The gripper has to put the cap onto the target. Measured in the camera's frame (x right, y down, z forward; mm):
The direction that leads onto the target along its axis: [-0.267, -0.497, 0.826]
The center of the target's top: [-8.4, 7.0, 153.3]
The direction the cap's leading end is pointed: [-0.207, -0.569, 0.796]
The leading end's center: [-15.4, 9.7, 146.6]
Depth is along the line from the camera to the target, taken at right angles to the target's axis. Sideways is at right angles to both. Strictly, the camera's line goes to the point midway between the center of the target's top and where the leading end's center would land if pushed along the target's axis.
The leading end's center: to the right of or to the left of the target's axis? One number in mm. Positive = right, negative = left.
-8.2

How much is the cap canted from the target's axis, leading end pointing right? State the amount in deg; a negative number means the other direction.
+4.5

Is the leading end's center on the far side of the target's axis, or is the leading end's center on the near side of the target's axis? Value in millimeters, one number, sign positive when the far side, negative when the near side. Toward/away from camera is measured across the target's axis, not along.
-3.3

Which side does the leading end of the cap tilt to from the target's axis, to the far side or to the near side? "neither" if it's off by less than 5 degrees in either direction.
neither
